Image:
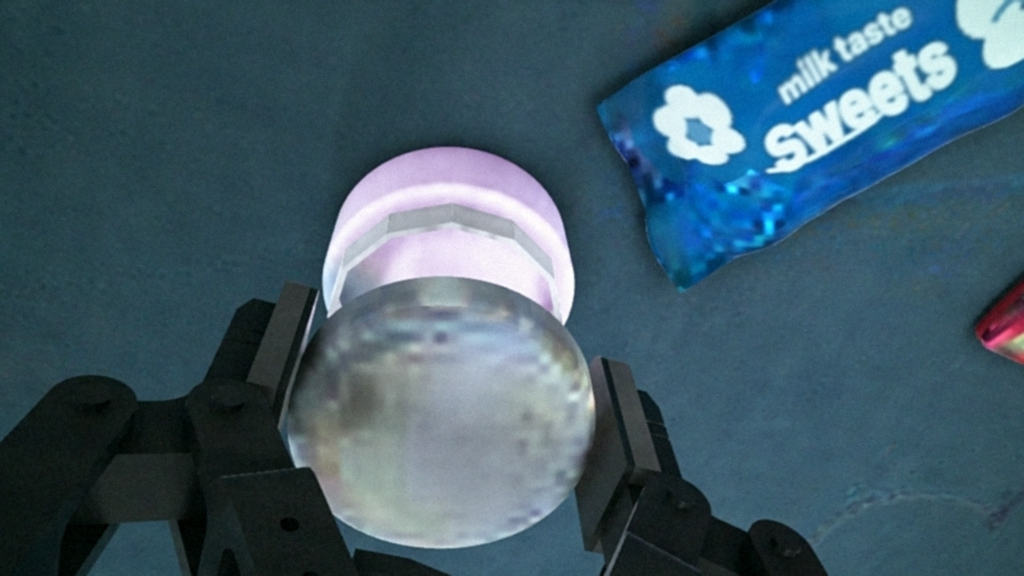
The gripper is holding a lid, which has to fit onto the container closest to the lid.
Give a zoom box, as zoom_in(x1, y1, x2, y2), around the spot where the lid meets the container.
zoom_in(160, 16, 720, 576)
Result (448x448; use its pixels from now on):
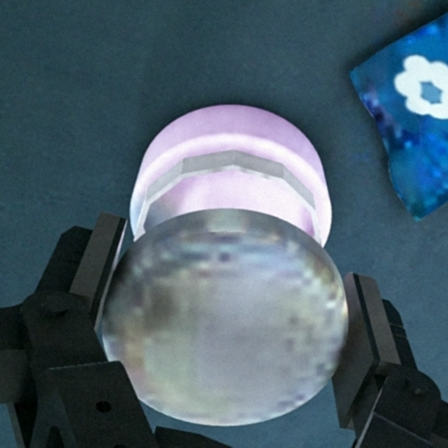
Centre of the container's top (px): [228, 244]
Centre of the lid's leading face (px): [227, 311]
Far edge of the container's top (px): [226, 312]
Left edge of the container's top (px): [134, 242]
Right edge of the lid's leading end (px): [346, 314]
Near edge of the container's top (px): [231, 166]
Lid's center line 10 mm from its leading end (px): [226, 337]
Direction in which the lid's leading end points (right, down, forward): [-0.05, -0.50, 0.87]
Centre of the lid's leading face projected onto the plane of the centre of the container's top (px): [229, 236]
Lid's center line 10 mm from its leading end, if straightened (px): [226, 341]
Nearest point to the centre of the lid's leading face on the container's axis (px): [226, 320]
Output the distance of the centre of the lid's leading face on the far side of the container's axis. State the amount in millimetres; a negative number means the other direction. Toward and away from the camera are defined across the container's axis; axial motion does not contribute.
-3.0
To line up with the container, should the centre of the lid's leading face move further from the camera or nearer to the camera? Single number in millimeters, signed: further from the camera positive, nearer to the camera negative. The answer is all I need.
3.0
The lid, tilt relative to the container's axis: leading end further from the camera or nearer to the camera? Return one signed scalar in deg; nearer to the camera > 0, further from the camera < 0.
-7
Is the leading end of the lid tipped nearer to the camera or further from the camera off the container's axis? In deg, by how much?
Further, 7°
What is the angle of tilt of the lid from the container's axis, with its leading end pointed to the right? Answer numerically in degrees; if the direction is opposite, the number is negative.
0
